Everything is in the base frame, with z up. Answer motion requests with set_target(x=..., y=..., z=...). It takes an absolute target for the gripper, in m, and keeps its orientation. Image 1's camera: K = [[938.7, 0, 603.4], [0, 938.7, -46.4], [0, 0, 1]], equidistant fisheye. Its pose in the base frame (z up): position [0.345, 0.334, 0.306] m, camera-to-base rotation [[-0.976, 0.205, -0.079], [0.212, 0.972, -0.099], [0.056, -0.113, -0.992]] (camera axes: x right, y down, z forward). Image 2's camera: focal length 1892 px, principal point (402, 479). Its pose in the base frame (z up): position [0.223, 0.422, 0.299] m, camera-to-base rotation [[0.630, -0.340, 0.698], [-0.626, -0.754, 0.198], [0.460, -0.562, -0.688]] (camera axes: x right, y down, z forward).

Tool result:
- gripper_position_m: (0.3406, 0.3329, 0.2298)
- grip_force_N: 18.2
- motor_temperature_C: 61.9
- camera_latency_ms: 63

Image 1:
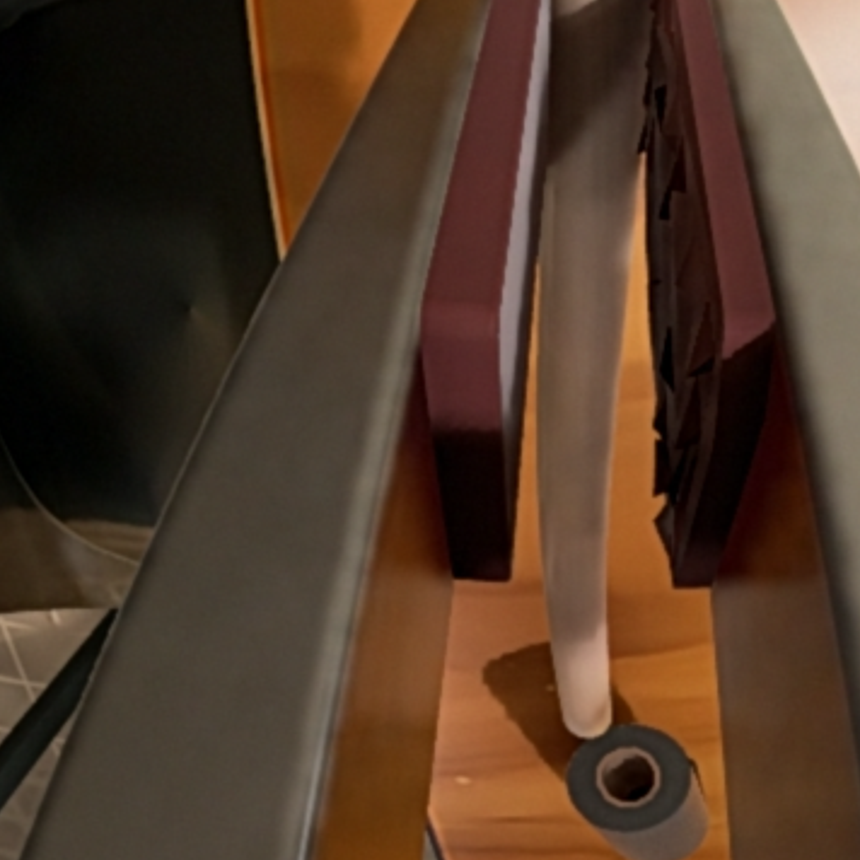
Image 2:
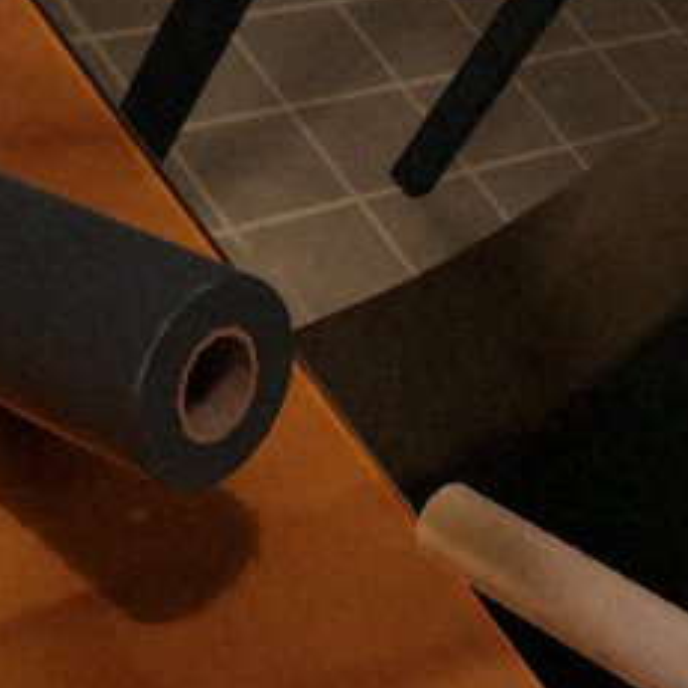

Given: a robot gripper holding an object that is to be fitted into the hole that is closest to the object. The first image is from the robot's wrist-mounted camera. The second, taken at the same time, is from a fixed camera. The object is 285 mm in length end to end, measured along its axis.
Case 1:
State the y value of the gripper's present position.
0.3329
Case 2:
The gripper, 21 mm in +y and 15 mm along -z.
set_target(x=0.3406, y=0.3539, z=0.2148)
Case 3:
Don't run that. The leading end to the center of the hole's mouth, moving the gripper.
set_target(x=0.3382, y=0.3622, z=0.2186)
